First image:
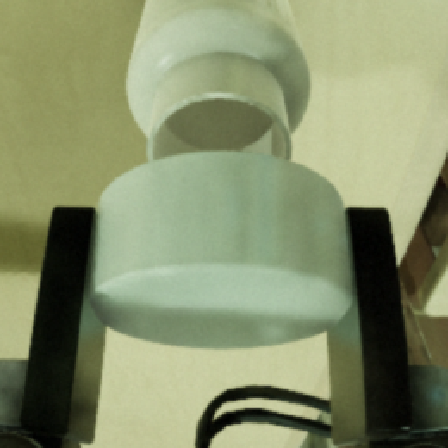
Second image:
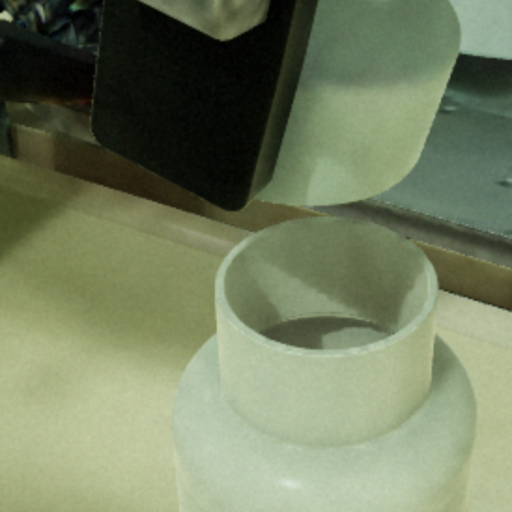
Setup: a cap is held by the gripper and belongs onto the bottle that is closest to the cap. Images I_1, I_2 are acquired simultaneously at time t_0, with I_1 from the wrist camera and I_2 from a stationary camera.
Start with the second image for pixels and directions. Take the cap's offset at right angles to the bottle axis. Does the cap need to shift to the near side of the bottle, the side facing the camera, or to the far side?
near
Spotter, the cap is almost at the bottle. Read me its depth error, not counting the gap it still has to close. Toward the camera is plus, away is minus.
-3.9 mm
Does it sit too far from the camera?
Yes.
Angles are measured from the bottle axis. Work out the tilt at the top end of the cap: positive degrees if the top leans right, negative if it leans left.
+14°
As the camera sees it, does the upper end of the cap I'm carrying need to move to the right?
No
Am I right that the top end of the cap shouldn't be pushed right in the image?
Yes
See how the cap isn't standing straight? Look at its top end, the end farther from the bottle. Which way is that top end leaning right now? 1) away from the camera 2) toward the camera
2
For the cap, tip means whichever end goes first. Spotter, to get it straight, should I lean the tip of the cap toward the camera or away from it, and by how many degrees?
Toward the camera, 7°
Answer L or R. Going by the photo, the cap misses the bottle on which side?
L
